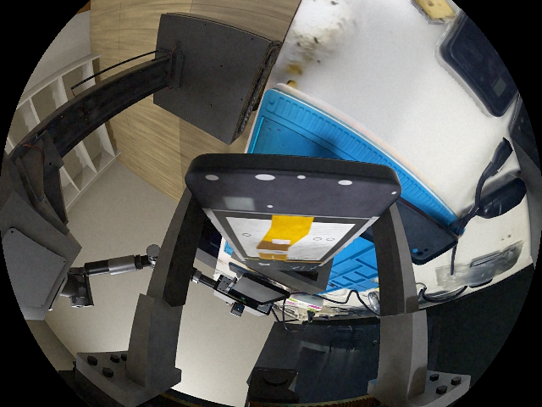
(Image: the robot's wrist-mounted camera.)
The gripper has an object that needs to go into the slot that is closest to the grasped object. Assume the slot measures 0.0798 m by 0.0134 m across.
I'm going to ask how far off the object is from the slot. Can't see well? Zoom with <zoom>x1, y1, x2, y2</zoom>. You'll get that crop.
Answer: <zoom>160, 80, 460, 380</zoom>
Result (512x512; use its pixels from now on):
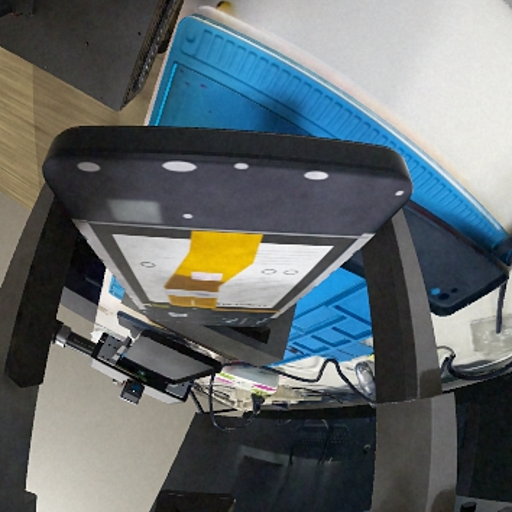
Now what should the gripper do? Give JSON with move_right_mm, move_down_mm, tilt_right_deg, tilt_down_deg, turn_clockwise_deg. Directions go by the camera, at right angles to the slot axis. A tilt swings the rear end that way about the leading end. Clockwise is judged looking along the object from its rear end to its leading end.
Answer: {"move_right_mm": 19.3, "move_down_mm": -9.0, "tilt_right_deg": 17, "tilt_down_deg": -5, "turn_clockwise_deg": 19}
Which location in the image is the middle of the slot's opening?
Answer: (222, 315)
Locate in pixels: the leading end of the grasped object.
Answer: (206, 319)
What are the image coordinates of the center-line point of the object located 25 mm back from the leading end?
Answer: (208, 311)
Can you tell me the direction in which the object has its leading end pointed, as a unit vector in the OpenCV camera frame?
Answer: [0.02, 0.49, 0.87]
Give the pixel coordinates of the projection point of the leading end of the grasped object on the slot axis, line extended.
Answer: (234, 307)
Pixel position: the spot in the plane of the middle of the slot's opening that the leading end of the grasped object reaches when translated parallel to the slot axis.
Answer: (196, 326)
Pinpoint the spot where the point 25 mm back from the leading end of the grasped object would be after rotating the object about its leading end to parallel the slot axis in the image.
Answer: (221, 308)
